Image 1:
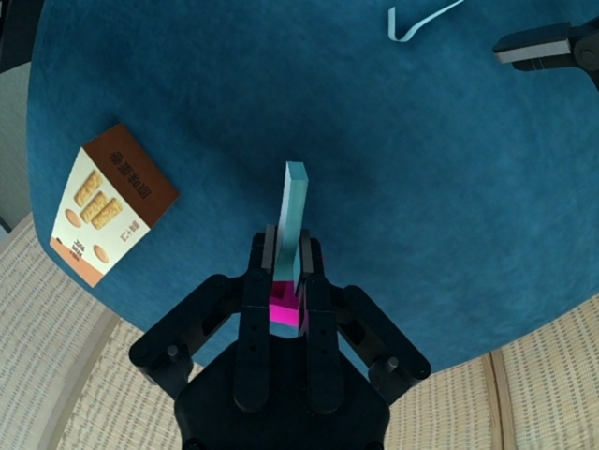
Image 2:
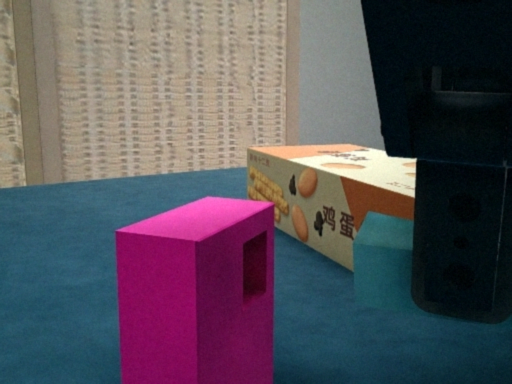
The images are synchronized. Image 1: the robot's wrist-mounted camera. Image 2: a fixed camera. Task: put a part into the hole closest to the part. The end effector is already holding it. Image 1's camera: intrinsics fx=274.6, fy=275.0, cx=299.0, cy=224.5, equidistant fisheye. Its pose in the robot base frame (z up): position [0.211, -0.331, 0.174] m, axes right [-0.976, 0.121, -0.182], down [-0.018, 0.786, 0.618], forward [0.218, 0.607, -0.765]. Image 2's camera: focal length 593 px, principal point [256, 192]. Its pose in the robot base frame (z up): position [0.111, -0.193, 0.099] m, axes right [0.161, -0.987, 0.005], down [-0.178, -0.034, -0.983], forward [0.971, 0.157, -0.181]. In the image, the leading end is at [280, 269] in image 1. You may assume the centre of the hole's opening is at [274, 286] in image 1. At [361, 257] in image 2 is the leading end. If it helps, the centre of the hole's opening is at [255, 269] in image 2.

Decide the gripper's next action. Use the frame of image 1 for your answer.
Turn the part 17.7 degrees clockwise, as seen from its tail end. Shift the part 2.6 mm left and 9.3 mm to the far side. Then slide it straight in.

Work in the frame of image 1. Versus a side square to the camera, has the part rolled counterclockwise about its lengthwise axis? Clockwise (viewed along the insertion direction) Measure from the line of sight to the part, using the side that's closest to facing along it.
Yes
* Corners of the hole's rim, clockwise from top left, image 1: [267, 275], [287, 279], [282, 299], [260, 294]
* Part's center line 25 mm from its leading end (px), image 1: [283, 243]
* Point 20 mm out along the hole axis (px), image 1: [276, 270]
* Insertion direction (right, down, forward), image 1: [-0.13, 0.76, 0.64]
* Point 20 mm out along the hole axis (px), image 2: [320, 278]
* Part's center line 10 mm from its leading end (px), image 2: [400, 262]
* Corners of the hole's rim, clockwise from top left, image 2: [242, 243], [266, 229], [266, 291], [243, 311]
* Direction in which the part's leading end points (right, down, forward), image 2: [-0.91, -0.09, 0.40]
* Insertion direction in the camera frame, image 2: [-0.92, -0.08, 0.39]
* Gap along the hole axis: 32.4 mm
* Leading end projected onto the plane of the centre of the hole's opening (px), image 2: [249, 243]
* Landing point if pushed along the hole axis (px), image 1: [276, 296]

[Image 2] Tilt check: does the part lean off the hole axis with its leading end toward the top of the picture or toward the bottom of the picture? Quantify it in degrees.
0.9 degrees up
